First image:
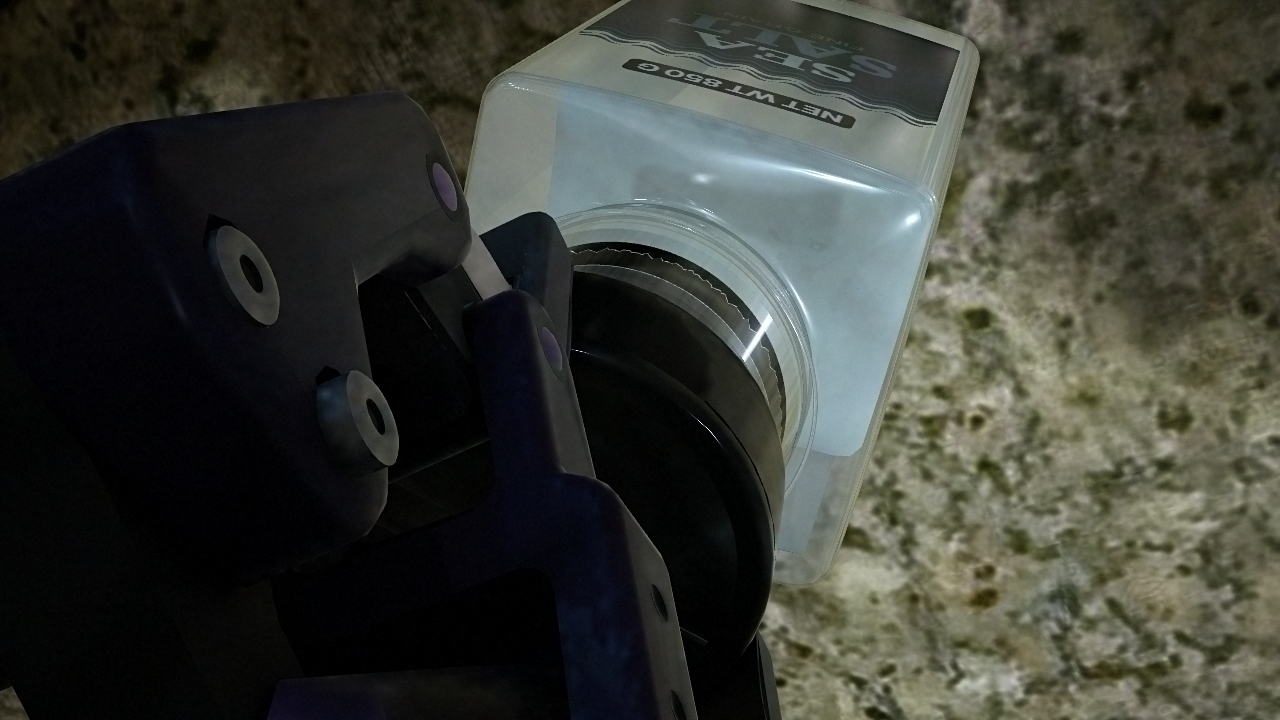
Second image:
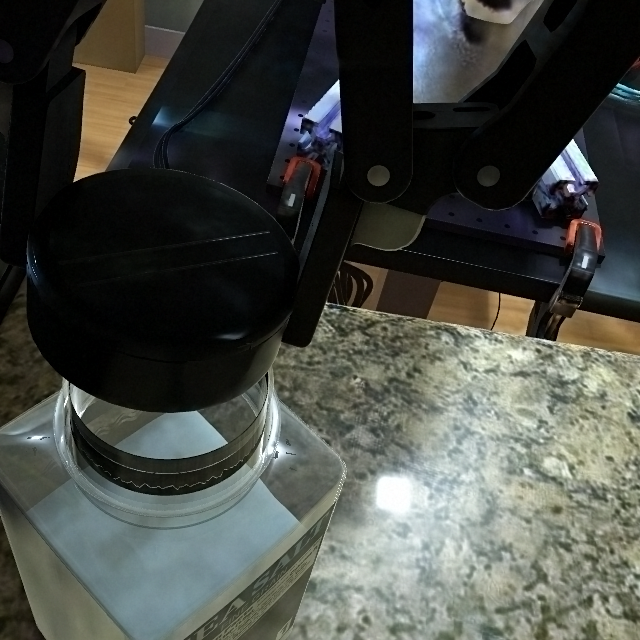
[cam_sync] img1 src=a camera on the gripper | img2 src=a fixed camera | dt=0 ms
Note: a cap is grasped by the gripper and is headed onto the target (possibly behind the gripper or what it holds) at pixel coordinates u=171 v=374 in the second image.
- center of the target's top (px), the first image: [598, 438]
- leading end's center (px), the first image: [568, 465]
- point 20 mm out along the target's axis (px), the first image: [554, 503]
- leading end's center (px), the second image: [159, 312]
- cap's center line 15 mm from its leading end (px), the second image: [169, 263]
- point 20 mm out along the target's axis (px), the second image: [172, 317]
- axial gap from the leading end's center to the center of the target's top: 17.5 mm
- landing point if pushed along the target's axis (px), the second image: [160, 362]
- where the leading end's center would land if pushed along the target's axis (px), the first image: [605, 410]
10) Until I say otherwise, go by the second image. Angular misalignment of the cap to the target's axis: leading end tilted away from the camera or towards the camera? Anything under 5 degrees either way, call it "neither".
neither
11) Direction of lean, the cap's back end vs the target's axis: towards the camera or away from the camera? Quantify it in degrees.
away, 1 degree
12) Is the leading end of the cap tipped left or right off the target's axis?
left
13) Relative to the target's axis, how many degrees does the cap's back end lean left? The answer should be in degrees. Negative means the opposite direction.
-7
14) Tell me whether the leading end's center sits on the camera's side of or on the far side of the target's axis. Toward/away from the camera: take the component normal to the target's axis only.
far side
